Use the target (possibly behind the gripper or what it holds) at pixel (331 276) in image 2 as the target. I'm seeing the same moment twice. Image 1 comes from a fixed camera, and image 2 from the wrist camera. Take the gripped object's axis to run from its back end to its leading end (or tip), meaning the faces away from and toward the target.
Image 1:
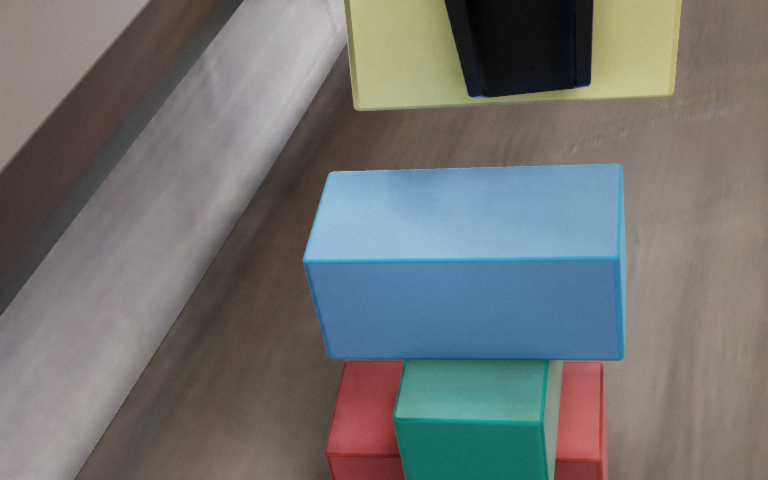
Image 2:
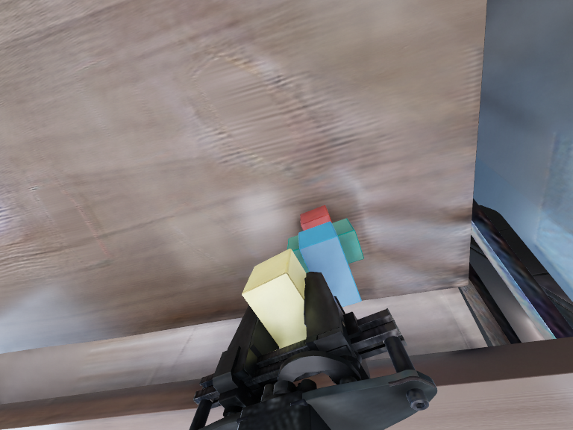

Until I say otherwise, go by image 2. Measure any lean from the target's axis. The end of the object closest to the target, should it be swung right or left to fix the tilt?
It should be swung left.
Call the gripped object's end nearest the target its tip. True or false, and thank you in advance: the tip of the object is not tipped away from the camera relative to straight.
False
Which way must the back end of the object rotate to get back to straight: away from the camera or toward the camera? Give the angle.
Away from the camera, 5°
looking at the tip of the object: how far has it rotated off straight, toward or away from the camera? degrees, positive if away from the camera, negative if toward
+5°
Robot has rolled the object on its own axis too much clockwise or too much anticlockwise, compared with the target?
anticlockwise
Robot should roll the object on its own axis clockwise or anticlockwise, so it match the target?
clockwise
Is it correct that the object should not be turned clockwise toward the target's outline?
No
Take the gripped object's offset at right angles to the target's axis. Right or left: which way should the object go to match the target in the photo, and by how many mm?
Right, 27 mm
